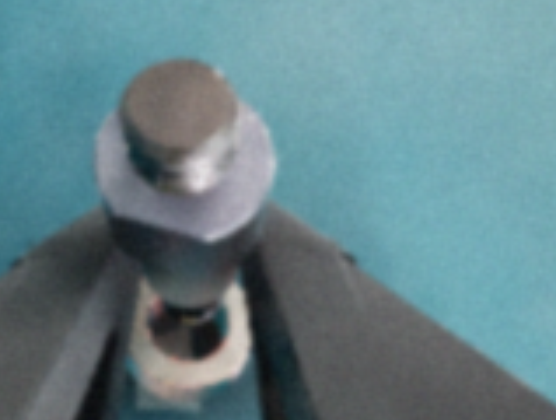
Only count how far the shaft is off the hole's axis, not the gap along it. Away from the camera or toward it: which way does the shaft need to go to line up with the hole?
toward

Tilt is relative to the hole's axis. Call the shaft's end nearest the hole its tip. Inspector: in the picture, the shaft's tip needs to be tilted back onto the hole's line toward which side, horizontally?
Left

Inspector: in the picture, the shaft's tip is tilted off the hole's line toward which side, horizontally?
Right

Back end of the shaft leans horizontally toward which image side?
Left

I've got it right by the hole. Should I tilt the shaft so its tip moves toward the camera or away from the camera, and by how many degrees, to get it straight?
Tip toward the camera, 9°
